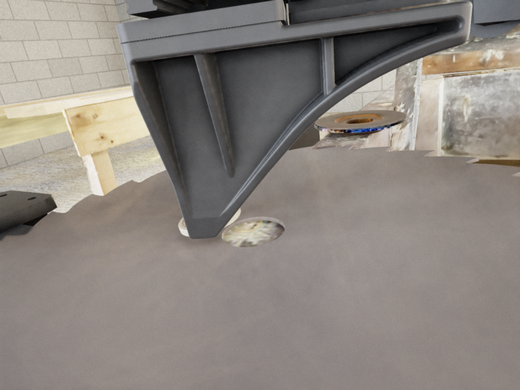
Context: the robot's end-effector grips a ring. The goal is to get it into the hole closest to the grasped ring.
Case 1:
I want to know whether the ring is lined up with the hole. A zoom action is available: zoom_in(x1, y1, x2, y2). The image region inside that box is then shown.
zoom_in(90, 70, 350, 330)
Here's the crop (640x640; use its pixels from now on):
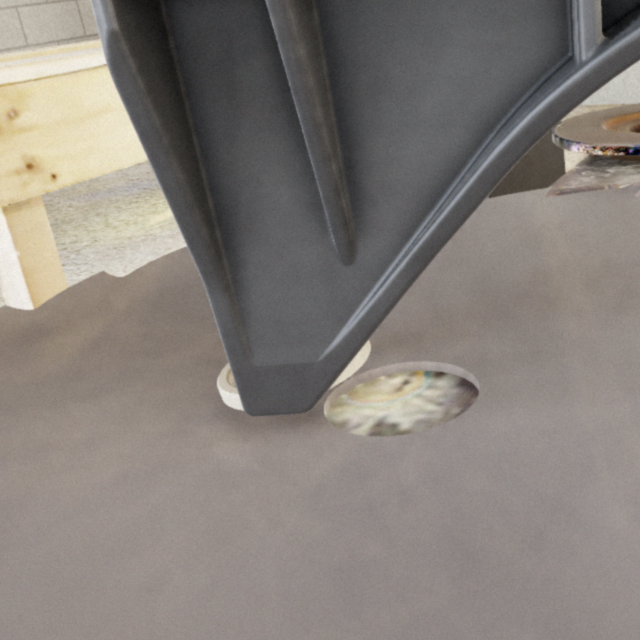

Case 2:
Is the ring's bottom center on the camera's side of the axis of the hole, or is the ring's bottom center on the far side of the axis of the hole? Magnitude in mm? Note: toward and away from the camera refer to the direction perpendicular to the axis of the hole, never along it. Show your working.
Bottom at (297, 369), hole at (401, 396)
Gap along the axis ≈ 7.1 mm
Pushed straight in, it lands at (303, 401)
Its miss has a component of 13.2 px away from the camera
Scale that way ≈ 2.27 px/mm
Offset = 13.2 / 2.27 = 5.8 mm
Answer: Far side, 5.8 mm

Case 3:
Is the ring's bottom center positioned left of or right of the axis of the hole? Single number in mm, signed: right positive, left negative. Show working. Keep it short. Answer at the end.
Bottom at (297, 369), hole at (401, 396)
Gap along the axis ≈ 7.1 mm
Pushed straight in, it lands at (303, 401)
Its miss has a component of 96.8 px left
Scale that way ≈ 5.1 px/mm
Offset = 96.8 / 5.1 = 19.0 mm
Answer: -19.0

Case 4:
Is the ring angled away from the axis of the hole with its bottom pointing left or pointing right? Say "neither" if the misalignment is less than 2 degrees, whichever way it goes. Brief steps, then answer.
Bottom at (297, 369)
10 mm back along its center line: (280, 324)
If it were straight, that would be at (287, 323)
The difference has a component of 7.2 px left
At about 5.27 px/mm, that's 7.2 / 5.27 = 1.4 mm
Its upper end leans asin(1.4 / 10) = 8° that way, so its bottom points right
Answer: Right

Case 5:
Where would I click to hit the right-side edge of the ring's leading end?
(370, 345)

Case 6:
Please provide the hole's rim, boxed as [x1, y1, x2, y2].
[324, 361, 479, 436]

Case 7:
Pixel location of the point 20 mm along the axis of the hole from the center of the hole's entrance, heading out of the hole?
(385, 301)

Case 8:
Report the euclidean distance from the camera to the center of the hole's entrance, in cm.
16.8 cm

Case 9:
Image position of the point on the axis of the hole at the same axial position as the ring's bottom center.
(395, 363)
